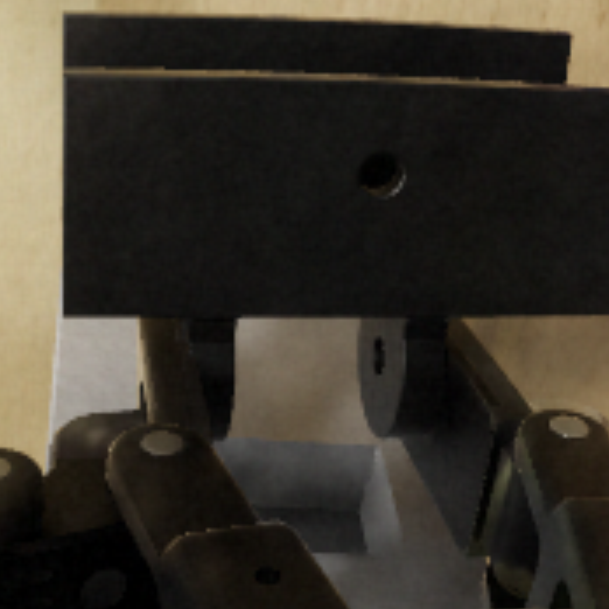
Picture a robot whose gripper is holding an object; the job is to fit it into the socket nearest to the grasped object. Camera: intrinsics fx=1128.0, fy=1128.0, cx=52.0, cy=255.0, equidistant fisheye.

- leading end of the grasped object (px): (293, 427)
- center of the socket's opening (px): (278, 493)
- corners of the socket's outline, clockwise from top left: (157, 432), (379, 445), (408, 556), (161, 545)
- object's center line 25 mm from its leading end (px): (311, 276)
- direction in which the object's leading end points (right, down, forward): [0.00, 0.91, 0.42]
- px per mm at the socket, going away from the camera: 4.3
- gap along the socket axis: 11 mm
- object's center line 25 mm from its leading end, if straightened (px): (325, 286)
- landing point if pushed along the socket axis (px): (279, 483)
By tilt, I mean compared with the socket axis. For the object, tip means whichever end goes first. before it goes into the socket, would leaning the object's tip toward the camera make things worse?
yes
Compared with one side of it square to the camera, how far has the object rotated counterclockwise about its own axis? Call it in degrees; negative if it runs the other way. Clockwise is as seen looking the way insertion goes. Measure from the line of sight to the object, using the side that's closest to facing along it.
14
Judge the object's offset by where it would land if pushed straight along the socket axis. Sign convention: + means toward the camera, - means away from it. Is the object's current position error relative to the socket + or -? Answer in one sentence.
The error is -.
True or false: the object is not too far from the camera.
False
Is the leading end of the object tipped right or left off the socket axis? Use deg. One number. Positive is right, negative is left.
5
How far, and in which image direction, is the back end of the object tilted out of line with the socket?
5° to the left
